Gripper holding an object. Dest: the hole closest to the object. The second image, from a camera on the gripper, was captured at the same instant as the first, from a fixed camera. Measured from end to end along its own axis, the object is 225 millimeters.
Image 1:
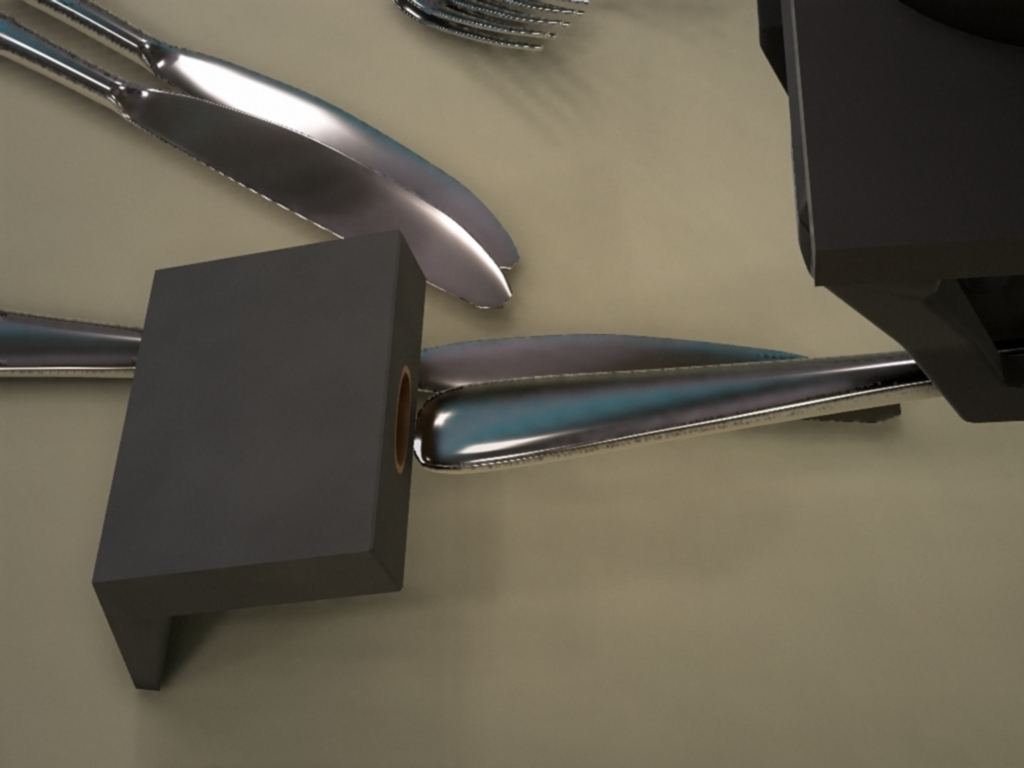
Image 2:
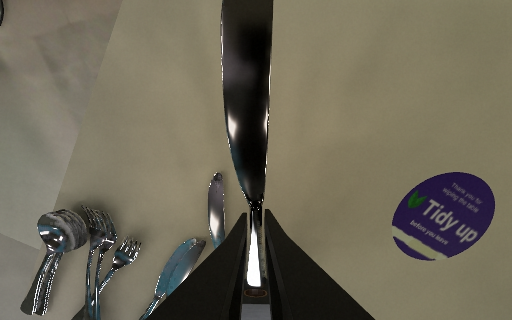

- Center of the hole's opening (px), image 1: [403, 418]
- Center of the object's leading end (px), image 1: [416, 433]
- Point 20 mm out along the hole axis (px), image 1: [512, 403]
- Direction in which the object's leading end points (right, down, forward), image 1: [-0.96, 0.12, 0.25]
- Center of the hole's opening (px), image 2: [255, 292]
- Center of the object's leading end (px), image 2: [256, 287]
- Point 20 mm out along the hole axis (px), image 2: [255, 283]
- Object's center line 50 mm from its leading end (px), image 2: [255, 260]
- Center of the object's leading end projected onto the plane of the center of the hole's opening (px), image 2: [256, 287]
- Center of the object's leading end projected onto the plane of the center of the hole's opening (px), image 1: [411, 434]
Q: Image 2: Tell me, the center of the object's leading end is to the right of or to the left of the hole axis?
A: Right
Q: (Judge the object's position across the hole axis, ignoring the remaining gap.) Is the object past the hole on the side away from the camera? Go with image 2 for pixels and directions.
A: Yes
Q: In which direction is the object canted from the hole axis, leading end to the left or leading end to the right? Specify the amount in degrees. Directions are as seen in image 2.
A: Left, 1°
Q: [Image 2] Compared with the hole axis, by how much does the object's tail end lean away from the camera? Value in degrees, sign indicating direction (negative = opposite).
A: 0
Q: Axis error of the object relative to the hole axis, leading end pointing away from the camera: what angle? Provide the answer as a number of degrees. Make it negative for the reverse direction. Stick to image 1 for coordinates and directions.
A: 0
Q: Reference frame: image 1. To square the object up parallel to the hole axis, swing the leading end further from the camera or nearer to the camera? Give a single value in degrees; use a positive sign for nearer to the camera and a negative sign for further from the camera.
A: 0
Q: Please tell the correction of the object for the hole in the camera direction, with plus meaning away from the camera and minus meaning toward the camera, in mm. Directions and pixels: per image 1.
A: -3.3 mm
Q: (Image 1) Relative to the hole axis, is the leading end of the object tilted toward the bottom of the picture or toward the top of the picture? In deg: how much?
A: Up, 1°
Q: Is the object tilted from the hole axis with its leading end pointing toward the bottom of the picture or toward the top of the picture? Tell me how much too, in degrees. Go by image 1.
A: Up, 1°
